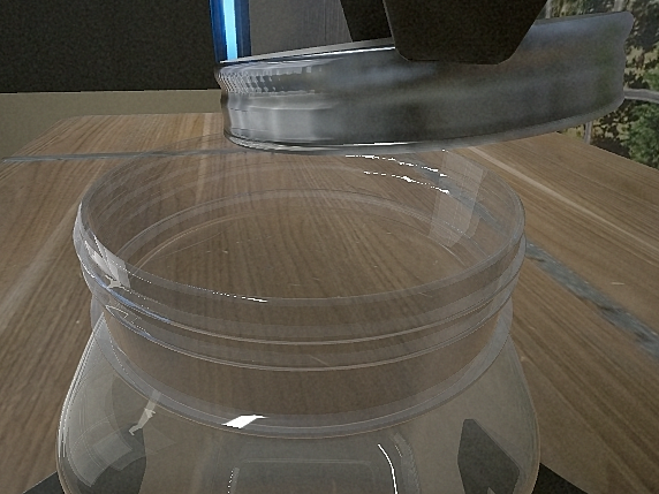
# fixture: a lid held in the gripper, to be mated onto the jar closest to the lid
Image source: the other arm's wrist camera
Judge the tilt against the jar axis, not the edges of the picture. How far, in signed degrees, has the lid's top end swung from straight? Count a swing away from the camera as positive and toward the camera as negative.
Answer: +3°
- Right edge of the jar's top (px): (517, 189)
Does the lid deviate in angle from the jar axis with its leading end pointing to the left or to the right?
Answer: Right
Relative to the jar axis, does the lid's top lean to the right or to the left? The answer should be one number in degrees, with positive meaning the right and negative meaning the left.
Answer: -8
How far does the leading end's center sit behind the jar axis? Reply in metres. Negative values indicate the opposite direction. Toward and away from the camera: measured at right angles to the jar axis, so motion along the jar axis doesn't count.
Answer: +0.0292
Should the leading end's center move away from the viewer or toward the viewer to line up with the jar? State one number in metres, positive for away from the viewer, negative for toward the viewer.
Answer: -0.0292
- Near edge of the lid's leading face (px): (425, 153)
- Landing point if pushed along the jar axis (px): (400, 140)
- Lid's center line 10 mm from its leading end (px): (403, 63)
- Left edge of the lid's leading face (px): (232, 125)
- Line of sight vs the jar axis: 69°
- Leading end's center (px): (404, 107)
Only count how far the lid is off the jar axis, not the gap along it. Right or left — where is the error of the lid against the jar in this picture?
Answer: Right
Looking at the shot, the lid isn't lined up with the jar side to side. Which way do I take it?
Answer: Left
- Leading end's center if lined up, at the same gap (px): (305, 136)
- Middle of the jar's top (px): (305, 177)
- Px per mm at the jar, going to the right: 5.2
